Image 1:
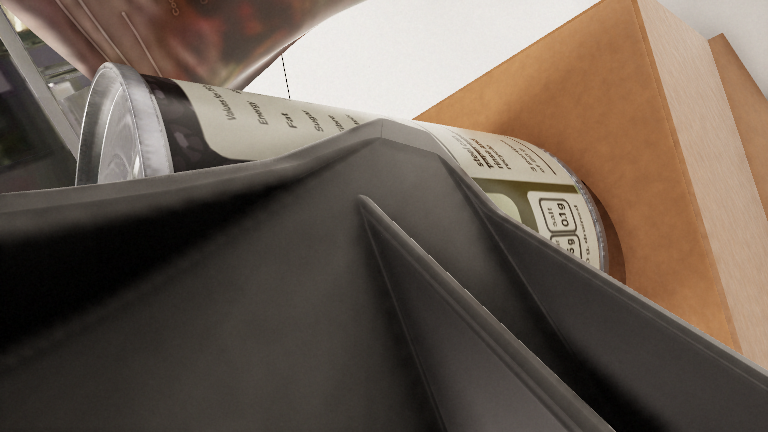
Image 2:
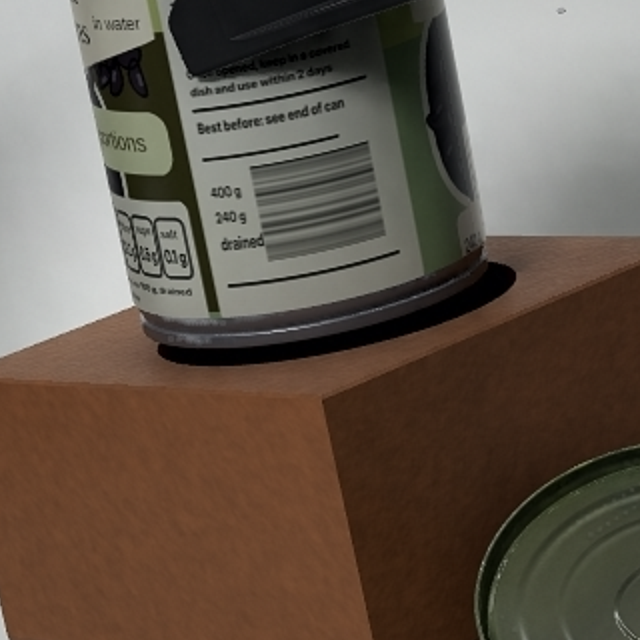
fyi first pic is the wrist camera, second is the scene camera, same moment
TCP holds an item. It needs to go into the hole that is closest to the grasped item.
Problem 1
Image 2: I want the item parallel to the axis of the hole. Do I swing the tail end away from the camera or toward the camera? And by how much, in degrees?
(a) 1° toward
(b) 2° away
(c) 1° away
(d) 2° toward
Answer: b

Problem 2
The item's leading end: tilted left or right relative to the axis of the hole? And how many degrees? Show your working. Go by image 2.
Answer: Leading end at [315, 294]
30 mm back along its center line: [287, 152]
If it were straight, that would be at [285, 152]
The difference has a component of 2.3 px right
At about 4.96 px/mm, that's 2.3 / 4.96 = 0.5 mm
Its tail end leans asin(0.5 / 30) = 1° that way, so its leading end points left
Answer: Left, 1°

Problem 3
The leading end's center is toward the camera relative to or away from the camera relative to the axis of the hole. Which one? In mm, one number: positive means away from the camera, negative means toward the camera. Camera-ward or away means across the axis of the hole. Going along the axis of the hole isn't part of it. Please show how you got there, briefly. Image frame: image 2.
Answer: Image 2: leading end at [315, 294], hole at [336, 311]
Image 1: leading end at [494, 255], hole at [504, 272]
Let g be the gap along the axis, d the offset away from image 2's camera, and s the offset to the right in image 2
s ≈ -3.5 mm
In image 2 it looks 4.1 mm out along the axis: 0.98 g + 0.21 d = 4.1
In image 1 it looks -5.5 mm across the axis (down is positive): -0.83 d + 0.56 s = -5.5
Solving: g = 3.3 mm, d = 4.3 mm
Answer: 4.3
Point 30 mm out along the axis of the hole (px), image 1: [436, 277]
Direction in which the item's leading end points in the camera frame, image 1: [0.78, 0.00, 0.63]
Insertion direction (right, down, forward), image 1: [0.78, 0.04, 0.63]
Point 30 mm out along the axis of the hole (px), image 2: [306, 168]
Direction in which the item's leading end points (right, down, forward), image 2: [0.19, 0.95, 0.27]
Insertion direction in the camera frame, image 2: [0.20, 0.95, 0.23]
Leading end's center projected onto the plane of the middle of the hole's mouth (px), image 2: [318, 310]
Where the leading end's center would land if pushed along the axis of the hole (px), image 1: [501, 255]

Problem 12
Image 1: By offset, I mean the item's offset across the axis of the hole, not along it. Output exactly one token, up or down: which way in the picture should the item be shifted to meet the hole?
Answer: down

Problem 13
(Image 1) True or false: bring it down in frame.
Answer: True
